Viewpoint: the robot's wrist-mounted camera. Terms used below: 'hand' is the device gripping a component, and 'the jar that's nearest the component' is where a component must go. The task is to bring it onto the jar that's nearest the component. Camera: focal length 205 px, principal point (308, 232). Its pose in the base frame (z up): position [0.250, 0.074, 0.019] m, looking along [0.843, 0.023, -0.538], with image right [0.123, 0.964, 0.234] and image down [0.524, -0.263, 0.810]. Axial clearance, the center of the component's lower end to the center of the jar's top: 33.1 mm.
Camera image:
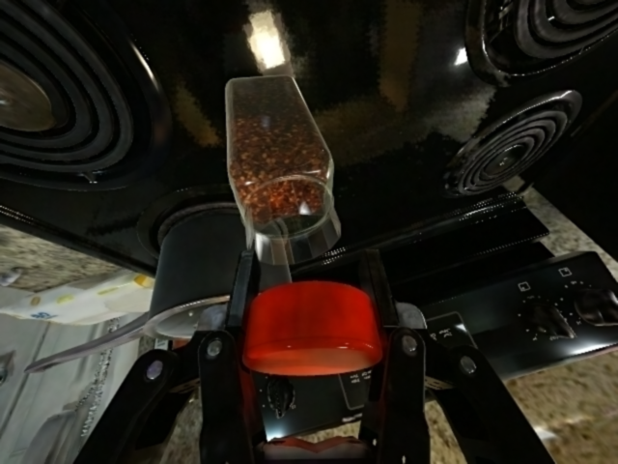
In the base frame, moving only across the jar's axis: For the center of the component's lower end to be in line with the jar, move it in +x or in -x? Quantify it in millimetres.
-x, 8 mm
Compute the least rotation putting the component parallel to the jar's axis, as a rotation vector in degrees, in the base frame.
[-11, 10, 0]
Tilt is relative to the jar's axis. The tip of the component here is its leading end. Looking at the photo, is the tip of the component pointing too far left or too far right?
It's pointing too far right.
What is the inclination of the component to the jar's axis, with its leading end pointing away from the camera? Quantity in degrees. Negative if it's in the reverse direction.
10
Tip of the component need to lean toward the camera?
Yes
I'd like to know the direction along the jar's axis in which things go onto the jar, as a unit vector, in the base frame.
[0.00, 0.00, -1.00]
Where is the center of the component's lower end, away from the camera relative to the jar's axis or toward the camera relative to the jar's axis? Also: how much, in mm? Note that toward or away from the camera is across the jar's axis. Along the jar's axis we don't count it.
Away, 8 mm
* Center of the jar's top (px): (296, 243)
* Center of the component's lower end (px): (310, 310)
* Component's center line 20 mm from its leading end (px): (312, 358)
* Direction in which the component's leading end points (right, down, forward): [-0.03, -0.74, 0.67]
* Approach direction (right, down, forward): [-0.23, -0.81, 0.54]
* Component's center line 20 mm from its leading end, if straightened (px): (322, 358)
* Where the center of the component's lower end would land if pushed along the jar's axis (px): (296, 250)
